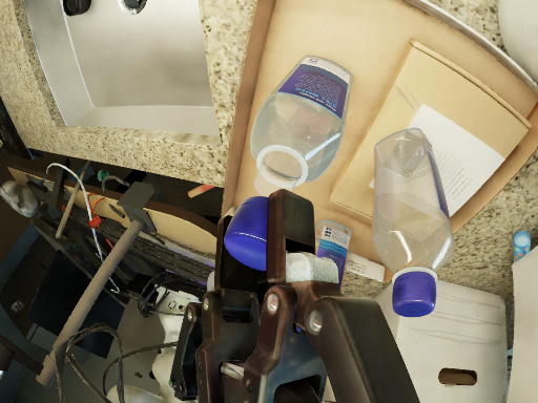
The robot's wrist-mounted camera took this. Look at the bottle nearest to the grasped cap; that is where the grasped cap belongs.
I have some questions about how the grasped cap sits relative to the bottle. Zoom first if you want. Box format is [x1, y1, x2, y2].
[220, 120, 370, 270]
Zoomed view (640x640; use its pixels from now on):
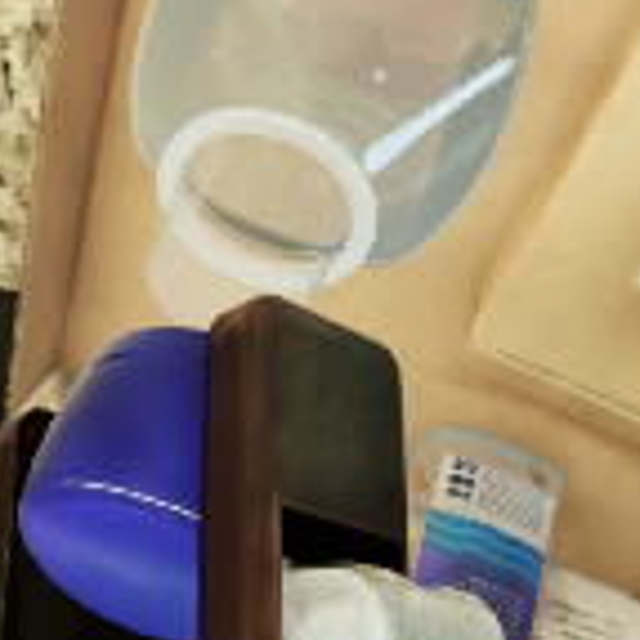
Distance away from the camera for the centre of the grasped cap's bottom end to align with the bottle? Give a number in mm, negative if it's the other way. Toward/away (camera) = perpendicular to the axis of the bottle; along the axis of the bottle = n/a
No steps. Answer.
7.0
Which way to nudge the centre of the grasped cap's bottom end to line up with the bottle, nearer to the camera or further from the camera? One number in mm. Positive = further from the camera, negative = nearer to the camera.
7.0
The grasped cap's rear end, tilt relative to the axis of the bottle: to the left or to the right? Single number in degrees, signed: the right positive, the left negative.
0
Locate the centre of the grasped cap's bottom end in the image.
(212, 418)
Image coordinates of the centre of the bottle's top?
(226, 288)
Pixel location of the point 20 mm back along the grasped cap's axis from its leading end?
(149, 561)
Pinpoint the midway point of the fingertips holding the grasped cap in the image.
(184, 379)
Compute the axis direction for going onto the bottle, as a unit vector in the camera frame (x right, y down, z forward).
[0.32, -0.69, 0.65]
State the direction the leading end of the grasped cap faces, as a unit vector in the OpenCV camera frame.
[0.32, -0.70, 0.64]
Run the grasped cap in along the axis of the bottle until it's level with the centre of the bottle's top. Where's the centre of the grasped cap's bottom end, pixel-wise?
(275, 269)
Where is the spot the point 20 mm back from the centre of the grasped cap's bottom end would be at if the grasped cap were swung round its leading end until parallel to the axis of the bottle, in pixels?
(150, 561)
